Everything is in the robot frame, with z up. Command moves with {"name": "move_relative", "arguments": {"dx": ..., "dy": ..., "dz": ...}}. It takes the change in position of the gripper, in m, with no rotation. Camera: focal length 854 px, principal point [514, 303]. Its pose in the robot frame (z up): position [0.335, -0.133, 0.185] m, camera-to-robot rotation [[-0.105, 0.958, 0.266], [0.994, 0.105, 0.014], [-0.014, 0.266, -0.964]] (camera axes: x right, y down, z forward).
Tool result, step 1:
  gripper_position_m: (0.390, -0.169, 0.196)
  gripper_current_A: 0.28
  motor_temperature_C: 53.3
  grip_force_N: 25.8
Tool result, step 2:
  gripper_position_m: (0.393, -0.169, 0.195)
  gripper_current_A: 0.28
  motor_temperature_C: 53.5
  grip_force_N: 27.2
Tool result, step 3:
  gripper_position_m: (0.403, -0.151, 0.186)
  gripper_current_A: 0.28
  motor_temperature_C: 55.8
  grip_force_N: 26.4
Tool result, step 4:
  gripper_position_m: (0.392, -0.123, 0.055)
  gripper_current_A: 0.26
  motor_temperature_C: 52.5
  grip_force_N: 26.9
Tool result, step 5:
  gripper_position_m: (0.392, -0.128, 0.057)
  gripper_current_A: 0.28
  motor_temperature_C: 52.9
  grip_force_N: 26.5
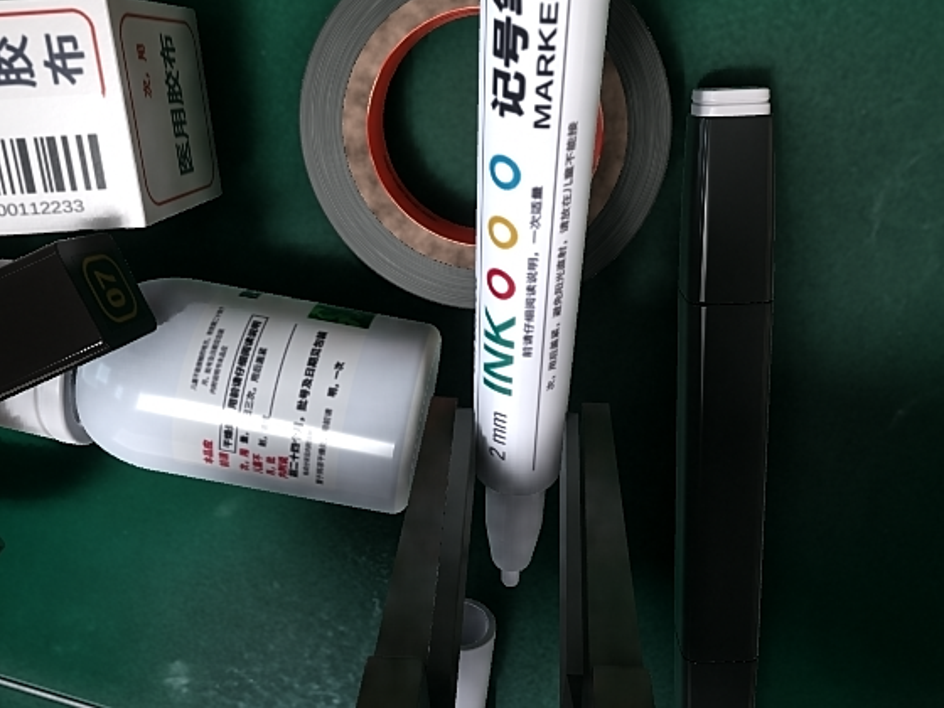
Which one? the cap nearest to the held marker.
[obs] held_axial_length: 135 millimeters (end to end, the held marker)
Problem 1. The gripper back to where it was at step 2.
{"name": "move_relative", "arguments": {"dx": 0.001, "dy": -0.041, "dz": 0.138}}

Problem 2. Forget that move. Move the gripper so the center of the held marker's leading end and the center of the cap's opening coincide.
{"name": "move_relative", "arguments": {"dx": 0.015, "dy": -0.009, "dz": -0.008}}
